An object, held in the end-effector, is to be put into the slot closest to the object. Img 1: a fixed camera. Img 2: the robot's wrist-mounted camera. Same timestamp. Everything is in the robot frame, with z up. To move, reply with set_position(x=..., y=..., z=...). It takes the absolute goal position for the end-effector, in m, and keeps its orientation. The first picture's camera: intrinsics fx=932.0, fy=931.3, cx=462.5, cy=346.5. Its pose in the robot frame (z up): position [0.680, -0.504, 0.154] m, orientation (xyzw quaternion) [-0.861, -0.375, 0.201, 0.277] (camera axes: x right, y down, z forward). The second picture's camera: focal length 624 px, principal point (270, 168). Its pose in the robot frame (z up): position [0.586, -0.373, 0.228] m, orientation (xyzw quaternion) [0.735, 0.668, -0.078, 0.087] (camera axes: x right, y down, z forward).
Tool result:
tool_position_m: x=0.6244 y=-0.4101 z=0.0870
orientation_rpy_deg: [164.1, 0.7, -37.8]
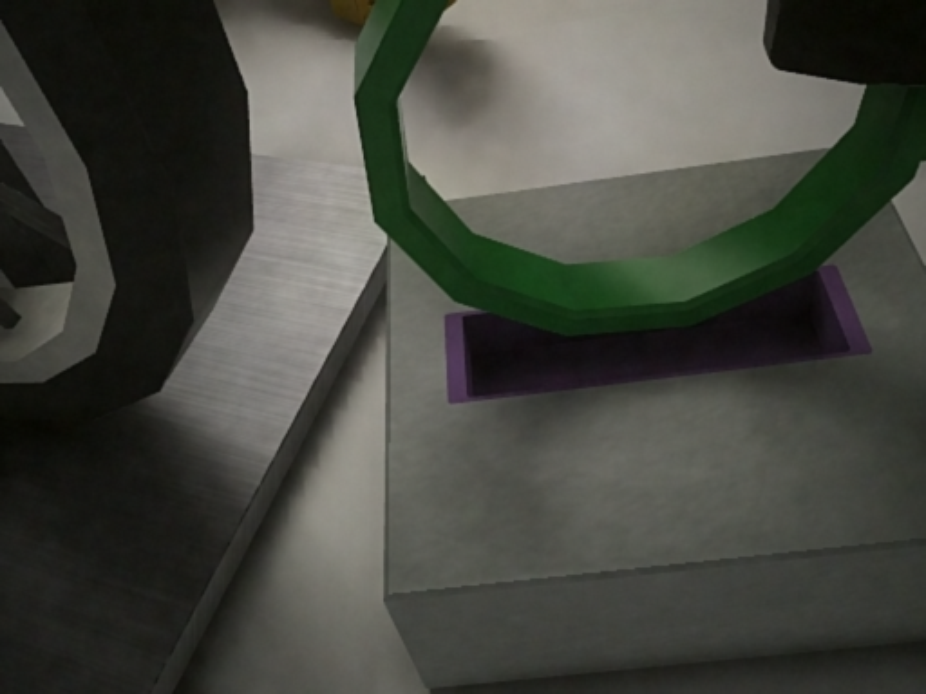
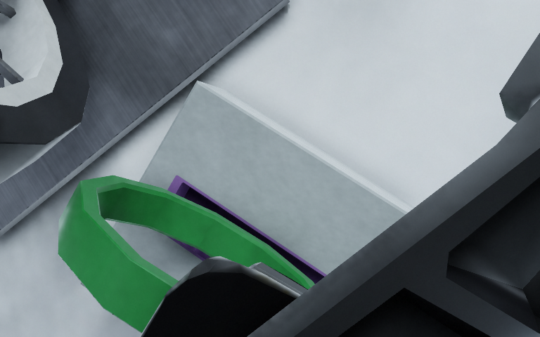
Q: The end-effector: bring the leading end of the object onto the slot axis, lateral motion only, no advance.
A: set_position(x=0.6284, y=-0.4085, z=0.0870)
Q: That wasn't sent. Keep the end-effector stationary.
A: set_position(x=0.6244, y=-0.4101, z=0.0870)
